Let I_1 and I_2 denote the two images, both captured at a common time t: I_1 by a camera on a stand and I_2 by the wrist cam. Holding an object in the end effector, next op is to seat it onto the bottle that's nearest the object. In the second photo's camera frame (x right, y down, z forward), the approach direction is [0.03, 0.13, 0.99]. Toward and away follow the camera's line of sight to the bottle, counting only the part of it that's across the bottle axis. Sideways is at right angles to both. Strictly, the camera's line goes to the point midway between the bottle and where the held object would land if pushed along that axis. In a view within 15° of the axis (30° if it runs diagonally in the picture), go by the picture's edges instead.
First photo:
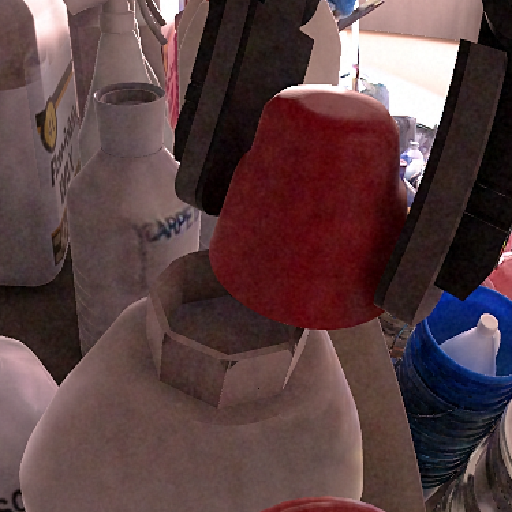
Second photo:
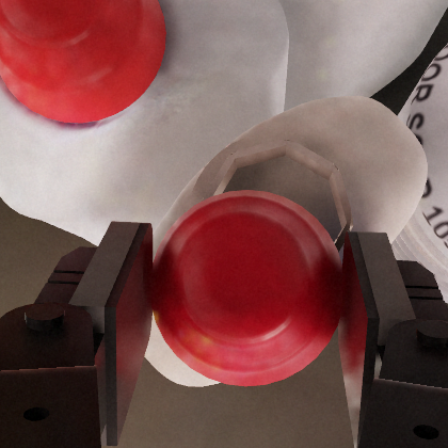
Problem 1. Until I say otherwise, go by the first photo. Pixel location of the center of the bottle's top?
[233, 296]
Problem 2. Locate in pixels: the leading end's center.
[306, 259]
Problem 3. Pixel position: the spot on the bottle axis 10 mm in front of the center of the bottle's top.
[240, 247]
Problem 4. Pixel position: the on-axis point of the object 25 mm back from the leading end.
[330, 123]
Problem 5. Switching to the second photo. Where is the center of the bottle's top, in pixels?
[276, 213]
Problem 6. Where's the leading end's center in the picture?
[247, 286]
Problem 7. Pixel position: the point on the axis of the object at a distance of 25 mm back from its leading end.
[241, 279]
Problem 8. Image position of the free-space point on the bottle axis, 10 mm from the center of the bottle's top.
[277, 207]
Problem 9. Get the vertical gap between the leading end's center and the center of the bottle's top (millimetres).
3 mm
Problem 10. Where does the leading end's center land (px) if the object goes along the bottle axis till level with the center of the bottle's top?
[247, 287]
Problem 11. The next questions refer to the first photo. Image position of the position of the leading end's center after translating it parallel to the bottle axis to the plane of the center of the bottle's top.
[303, 273]
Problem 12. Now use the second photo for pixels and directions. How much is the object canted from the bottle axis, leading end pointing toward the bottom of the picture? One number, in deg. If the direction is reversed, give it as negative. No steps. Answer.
1
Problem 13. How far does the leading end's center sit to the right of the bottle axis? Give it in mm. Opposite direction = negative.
-5
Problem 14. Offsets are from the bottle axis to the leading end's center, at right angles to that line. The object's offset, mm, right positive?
-5 mm
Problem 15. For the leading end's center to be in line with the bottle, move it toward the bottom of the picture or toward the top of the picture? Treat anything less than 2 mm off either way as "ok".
Up
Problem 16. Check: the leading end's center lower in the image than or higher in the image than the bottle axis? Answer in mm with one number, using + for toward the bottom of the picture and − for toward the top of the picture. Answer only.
14
